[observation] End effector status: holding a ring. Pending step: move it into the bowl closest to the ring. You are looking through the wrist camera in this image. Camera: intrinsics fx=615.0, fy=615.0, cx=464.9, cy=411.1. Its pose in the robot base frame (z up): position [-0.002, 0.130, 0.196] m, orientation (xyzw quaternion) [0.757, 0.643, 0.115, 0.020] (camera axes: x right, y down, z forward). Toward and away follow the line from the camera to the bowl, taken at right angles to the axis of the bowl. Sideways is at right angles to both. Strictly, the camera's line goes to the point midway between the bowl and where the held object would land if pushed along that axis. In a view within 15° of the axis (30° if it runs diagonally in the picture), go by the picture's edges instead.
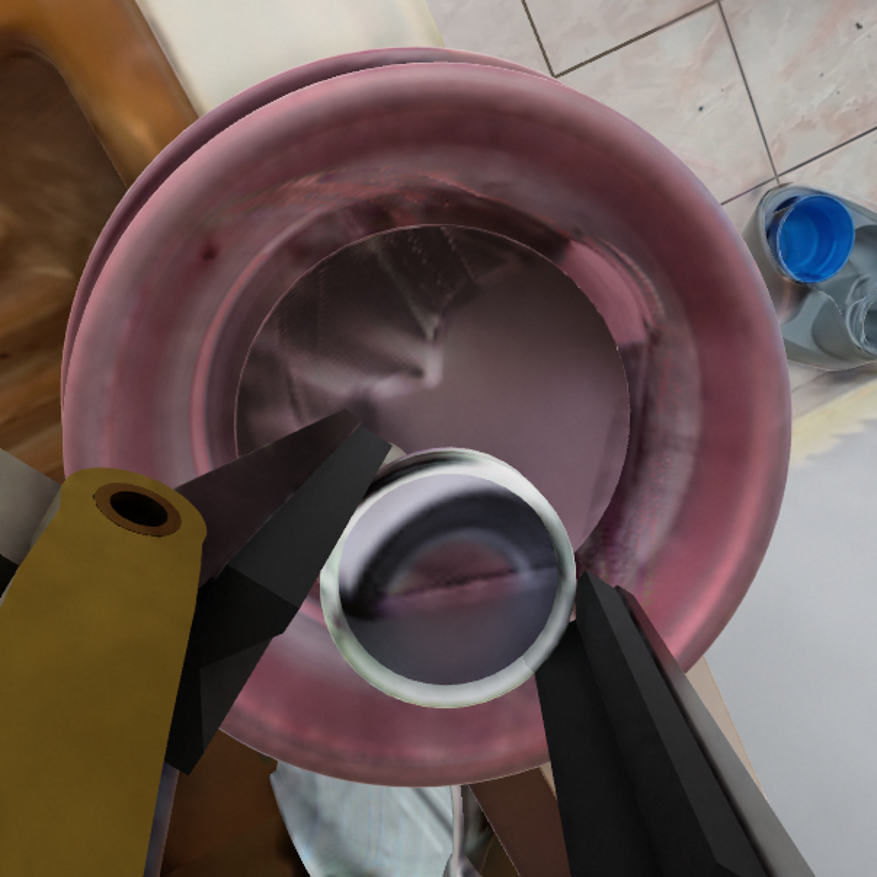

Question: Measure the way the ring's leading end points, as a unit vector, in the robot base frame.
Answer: [0.12, 0.06, -0.99]

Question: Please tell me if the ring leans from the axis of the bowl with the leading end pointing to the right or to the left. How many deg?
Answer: Right, 2°

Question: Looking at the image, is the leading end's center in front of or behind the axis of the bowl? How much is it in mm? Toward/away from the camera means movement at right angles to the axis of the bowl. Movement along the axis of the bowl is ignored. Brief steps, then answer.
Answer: Leading end at (446, 559), bowl at (464, 457)
Gap along the axis ≈ 9.8 mm
Pushed straight in, it lands at (441, 541)
Its miss has a component of 69.2 px away from the viewer
Scale that way ≈ 4.2 px/mm
Offset = 69.2 / 4.2 = 16.5 mm
Answer: Behind, 16.5 mm

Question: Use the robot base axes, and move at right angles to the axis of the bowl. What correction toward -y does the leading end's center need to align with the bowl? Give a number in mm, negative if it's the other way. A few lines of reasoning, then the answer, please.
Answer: Move to the right ≈ 11.9 mm, along [-0.21, 0.98, 0.00]
Move away from the viewer ≈ -16.5 mm, along [0.98, 0.21, 0.00]
y: 11.9 × 0.98 + -16.5 × 0.21 = 8.2 mm
Answer: -8.2

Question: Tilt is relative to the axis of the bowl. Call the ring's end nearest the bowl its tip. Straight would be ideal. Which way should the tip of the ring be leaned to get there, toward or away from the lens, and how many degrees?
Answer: Toward the lens, 8°

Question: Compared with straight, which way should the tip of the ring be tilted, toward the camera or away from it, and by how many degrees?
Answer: Toward the camera, 8°

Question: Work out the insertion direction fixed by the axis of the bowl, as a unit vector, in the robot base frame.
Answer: [0.00, 0.00, -1.00]
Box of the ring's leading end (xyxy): [333, 447, 557, 668]
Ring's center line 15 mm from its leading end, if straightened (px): (456, 591)
